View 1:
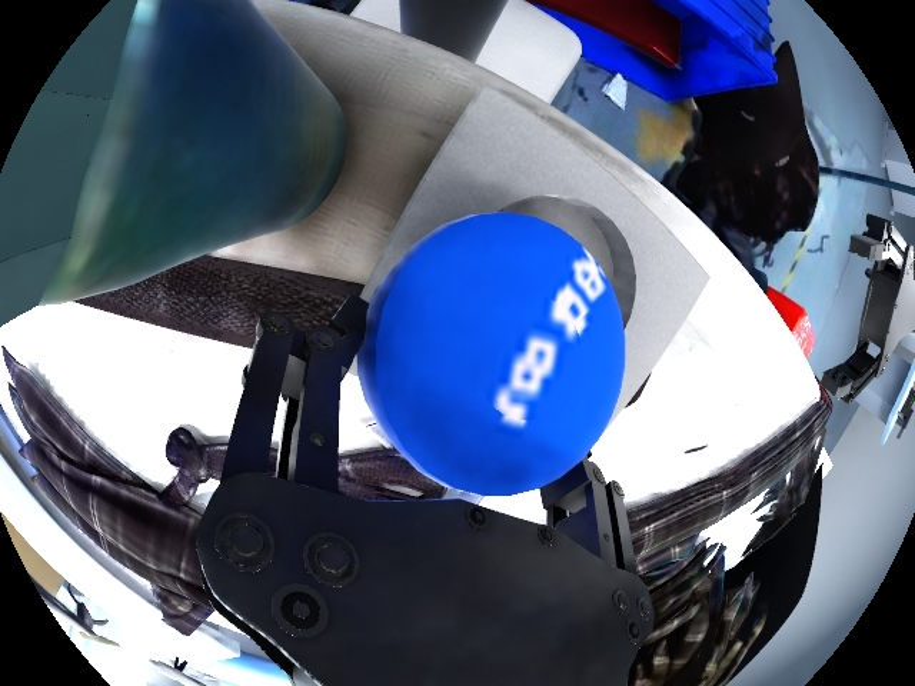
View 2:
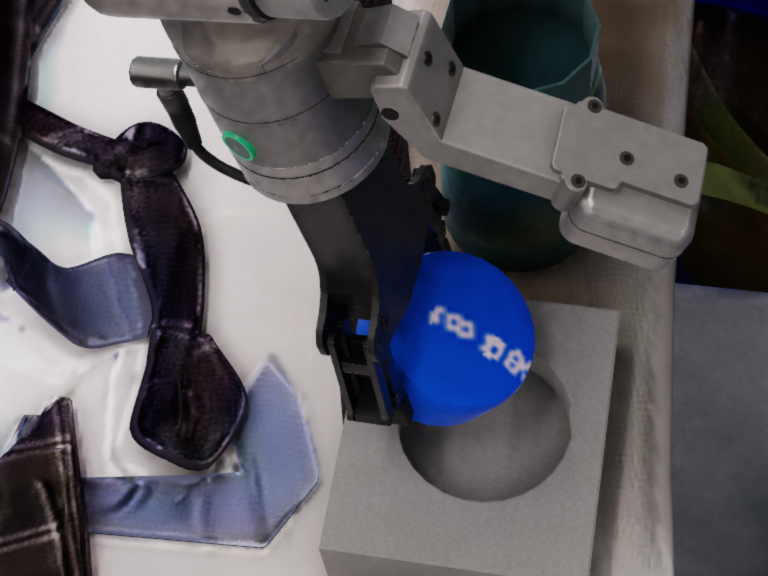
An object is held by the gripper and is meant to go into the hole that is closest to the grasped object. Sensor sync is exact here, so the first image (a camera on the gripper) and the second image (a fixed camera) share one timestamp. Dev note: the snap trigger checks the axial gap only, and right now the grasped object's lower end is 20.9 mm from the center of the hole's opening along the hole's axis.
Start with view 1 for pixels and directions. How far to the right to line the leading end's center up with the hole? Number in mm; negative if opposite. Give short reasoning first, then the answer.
Leading end at [477, 355], hole at [551, 299]
Gap along the axis ≈ 20.9 mm
Pushed straight in, it lands at [467, 330]
Its miss has a component of 83.8 px to the left
Scale that way ≈ 2.6 px/mm
Offset = 83.8 / 2.6 = 32.2 mm
So: 32.2

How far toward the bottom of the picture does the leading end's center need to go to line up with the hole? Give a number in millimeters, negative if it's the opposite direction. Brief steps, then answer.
Leading end at [477, 355], hole at [551, 299]
Gap along the axis ≈ 20.9 mm
Pushed straight in, it lands at [467, 330]
Its miss has a component of 27.9 px toward the bottom of the picture
Scale that way ≈ 2.56 px/mm
Offset = 27.9 / 2.56 = 10.9 mm
So: -10.9

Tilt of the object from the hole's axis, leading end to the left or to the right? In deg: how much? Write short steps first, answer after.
Leading end at [477, 355]
30 mm back along its center line: [530, 360]
If it were straight, that would be at [499, 411]
The difference has a component of 30.2 px to the right
At about 4.15 px/mm, that's 30.2 / 4.15 = 7.3 mm
Its tail end leans asin(7.3 / 30) = 14° that way, so its leading end points to the left
So: 14° left

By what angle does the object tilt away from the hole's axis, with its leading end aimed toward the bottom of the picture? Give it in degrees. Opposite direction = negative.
22
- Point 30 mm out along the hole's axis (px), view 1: [589, 329]
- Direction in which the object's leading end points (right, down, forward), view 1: [-0.35, -0.01, 0.94]
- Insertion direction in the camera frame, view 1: [-0.13, -0.41, 0.90]
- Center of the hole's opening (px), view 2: [484, 418]
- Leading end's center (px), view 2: [433, 346]
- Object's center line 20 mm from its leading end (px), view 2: [452, 331]
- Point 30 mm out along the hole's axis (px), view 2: [483, 390]
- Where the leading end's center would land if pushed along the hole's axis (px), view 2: [435, 366]

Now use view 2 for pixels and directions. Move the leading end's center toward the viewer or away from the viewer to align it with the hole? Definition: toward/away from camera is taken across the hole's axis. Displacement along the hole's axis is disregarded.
Toward
